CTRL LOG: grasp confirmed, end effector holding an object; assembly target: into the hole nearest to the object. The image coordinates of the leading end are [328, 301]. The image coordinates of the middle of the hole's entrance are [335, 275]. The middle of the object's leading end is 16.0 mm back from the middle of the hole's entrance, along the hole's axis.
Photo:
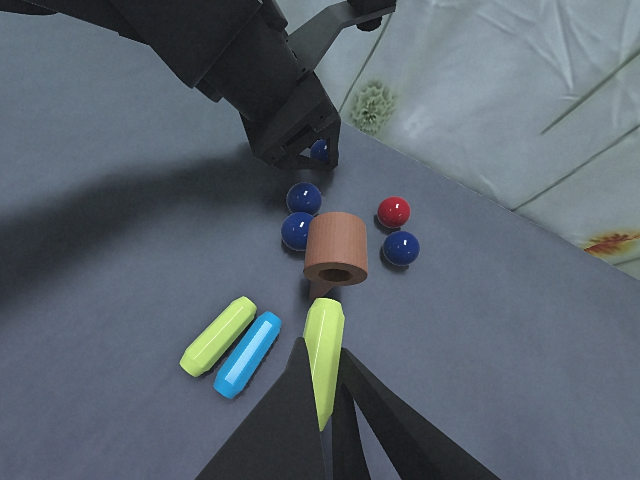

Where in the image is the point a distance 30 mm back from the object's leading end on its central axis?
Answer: [317, 366]
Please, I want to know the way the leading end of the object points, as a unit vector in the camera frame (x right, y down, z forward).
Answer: [0.19, -0.84, 0.50]
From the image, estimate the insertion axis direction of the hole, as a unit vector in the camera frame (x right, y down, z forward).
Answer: [0.08, -0.86, 0.51]
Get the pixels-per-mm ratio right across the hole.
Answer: 1.7
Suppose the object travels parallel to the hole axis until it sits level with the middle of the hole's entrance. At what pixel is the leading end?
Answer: [329, 273]
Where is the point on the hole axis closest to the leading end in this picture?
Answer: [333, 303]
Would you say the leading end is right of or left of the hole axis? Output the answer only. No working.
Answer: left
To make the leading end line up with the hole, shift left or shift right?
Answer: right
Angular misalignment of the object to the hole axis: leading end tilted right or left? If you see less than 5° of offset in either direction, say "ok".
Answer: right
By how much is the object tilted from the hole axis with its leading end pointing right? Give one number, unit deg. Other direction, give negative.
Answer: +7
